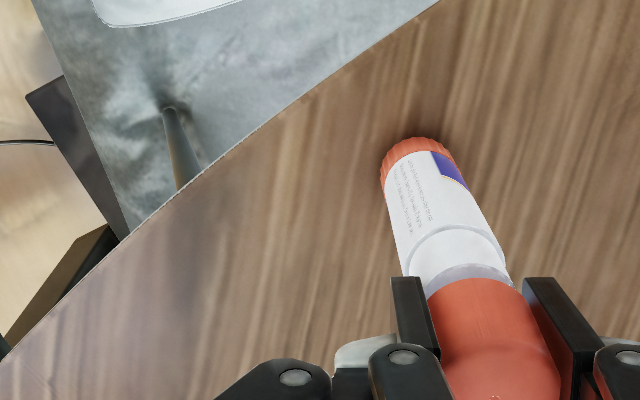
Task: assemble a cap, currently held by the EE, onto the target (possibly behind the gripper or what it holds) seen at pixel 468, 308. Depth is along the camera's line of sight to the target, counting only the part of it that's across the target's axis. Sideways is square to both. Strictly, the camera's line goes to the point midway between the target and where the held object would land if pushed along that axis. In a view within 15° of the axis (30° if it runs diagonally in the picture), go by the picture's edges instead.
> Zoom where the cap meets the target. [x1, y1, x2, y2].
[360, 170, 590, 400]
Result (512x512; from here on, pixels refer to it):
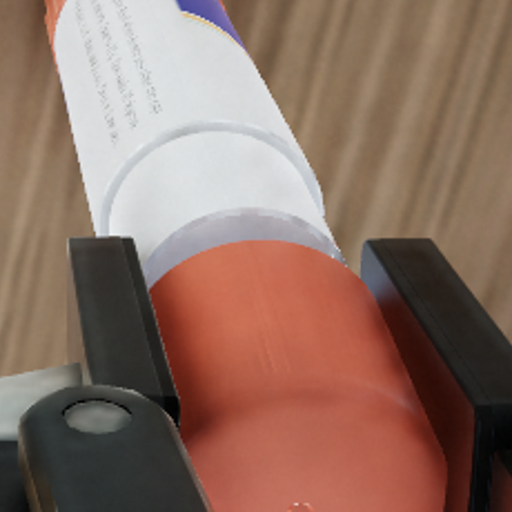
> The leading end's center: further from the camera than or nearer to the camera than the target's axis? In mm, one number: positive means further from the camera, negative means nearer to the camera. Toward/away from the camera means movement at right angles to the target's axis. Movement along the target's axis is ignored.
+2.8
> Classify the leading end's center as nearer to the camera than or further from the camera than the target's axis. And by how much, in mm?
2.8 mm further
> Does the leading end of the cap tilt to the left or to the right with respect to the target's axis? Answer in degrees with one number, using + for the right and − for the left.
+2.4
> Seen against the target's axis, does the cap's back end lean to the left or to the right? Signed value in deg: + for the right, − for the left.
-2.4
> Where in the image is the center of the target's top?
(241, 307)
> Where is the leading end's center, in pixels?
(253, 355)
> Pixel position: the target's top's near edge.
(206, 214)
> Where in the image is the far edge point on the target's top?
(275, 397)
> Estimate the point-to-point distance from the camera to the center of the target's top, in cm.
17.1 cm
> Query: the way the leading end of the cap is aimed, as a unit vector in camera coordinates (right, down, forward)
[0.04, -0.36, 0.93]
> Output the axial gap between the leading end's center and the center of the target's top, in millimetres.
4.7
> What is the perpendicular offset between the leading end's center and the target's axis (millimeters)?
2.9
